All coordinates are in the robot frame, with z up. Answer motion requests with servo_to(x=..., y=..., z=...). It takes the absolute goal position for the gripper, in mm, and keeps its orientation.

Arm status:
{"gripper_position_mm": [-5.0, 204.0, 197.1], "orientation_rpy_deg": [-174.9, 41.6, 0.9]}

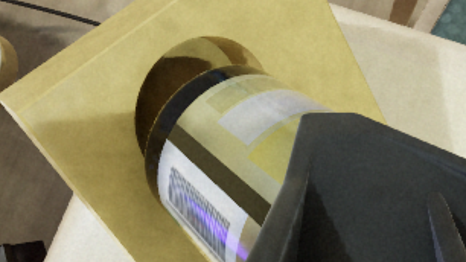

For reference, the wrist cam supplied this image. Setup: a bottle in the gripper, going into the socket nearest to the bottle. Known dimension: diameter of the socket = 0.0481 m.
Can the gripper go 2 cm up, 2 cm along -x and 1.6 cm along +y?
servo_to(x=-25.0, y=220.0, z=217.1)
